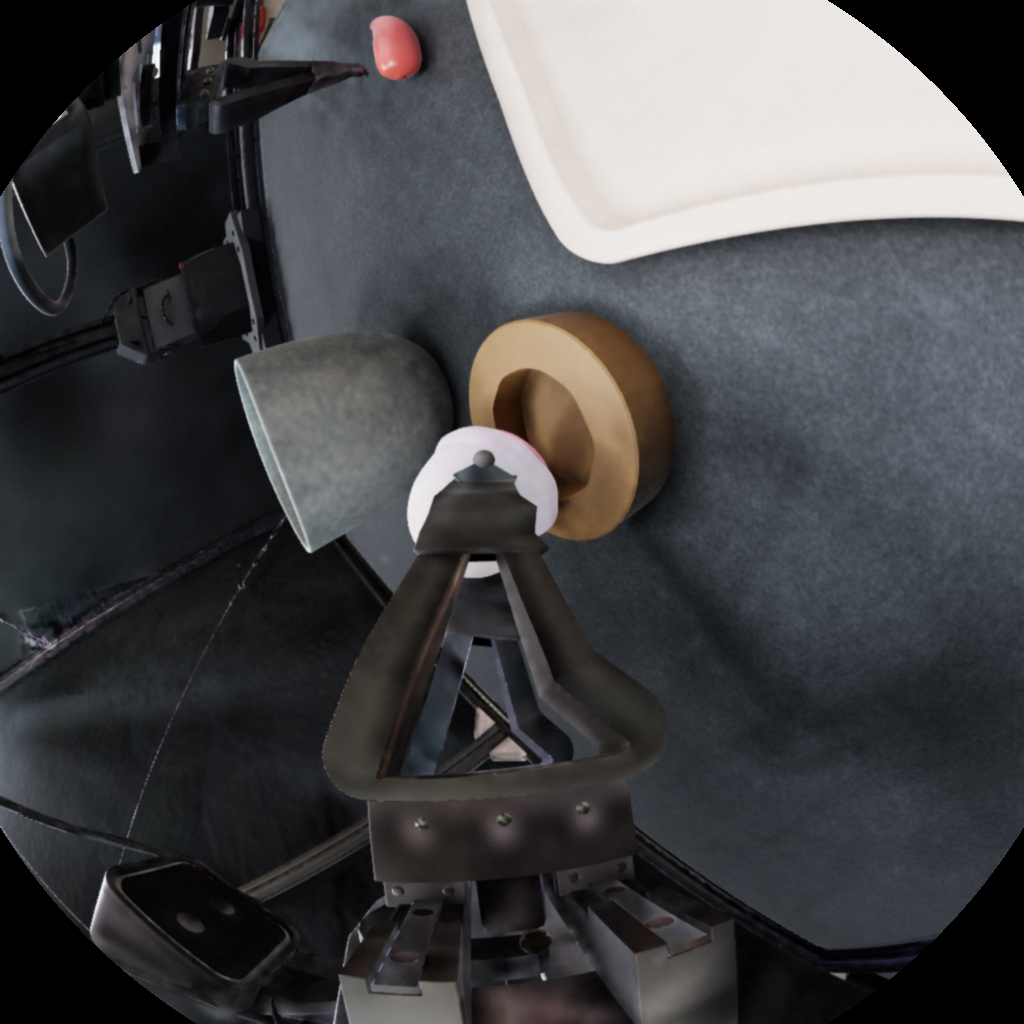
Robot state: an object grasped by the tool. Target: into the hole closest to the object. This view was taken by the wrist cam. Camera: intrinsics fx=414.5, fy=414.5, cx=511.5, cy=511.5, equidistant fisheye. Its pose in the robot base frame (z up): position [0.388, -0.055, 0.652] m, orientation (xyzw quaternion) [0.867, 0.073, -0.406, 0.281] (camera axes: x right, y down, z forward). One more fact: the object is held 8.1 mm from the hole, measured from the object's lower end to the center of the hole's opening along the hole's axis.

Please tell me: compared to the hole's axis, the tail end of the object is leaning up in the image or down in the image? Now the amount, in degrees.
22° down

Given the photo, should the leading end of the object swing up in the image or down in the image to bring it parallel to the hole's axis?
Down

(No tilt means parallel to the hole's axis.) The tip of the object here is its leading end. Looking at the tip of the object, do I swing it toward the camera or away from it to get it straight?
Toward

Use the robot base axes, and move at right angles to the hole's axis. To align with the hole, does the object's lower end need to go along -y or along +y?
+y

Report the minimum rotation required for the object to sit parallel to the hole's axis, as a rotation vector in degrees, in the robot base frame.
[-15, -17, 0]

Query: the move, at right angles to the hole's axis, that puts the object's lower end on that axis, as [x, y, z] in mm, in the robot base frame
[7.6, 9.7, 0.0]

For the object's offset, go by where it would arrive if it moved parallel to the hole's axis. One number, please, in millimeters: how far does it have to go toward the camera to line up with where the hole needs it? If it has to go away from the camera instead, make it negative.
+11.5 mm

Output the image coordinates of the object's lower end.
(509, 464)

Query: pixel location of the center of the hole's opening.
(538, 437)

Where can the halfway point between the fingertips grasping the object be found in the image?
(480, 518)

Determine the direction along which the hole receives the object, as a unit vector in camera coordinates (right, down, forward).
[0.74, -0.43, 0.51]

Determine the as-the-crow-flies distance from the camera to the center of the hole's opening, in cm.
14.2 cm

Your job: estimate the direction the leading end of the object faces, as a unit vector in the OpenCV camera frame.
[0.47, -0.71, 0.53]

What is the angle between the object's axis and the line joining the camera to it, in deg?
53

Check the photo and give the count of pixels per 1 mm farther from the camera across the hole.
1.8

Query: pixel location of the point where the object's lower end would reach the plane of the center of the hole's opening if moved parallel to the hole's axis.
(525, 456)

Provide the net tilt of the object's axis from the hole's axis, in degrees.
23
